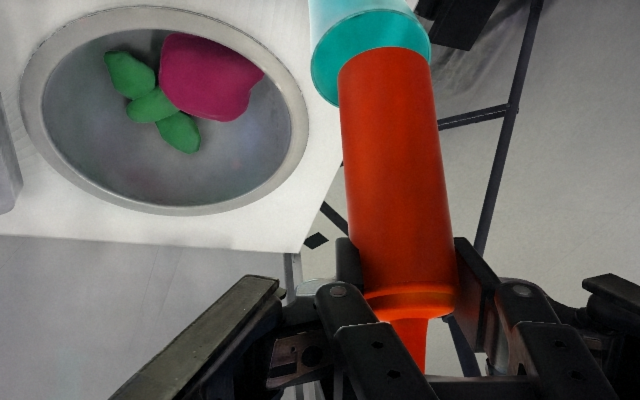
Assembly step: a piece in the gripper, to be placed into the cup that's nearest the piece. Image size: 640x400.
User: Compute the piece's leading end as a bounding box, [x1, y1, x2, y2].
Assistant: [337, 44, 429, 100]
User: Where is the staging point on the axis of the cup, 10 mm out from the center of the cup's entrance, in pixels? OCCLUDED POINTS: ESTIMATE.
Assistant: (375, 81)
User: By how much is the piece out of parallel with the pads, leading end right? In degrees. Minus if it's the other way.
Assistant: -2
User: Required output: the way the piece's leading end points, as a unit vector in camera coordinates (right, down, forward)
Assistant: [-0.04, -0.93, 0.36]
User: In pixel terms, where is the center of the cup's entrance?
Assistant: (371, 65)
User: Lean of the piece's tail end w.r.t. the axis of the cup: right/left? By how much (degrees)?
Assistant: 9° left
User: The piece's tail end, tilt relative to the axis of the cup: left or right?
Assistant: Left
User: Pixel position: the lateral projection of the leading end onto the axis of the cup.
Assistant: (374, 76)
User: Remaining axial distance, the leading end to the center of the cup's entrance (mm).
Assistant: 6.7 mm
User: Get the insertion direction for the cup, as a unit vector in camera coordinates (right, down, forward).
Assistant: [-0.11, -0.78, 0.62]
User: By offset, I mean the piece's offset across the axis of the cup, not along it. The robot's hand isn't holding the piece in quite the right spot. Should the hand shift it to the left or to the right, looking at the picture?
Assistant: It should shift it to the left.
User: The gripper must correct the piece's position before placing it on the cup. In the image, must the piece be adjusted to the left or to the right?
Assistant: To the left
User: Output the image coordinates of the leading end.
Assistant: (382, 74)
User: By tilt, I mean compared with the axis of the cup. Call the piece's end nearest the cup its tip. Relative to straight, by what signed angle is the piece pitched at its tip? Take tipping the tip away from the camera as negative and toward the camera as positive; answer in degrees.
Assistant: +15°
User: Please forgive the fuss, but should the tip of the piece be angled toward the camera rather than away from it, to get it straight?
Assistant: No
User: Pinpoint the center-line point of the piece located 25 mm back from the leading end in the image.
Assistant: (388, 131)
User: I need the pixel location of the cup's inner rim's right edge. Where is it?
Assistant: (428, 45)
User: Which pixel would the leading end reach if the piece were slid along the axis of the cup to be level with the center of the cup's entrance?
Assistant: (379, 64)
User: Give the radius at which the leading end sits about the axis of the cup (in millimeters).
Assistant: 3.4
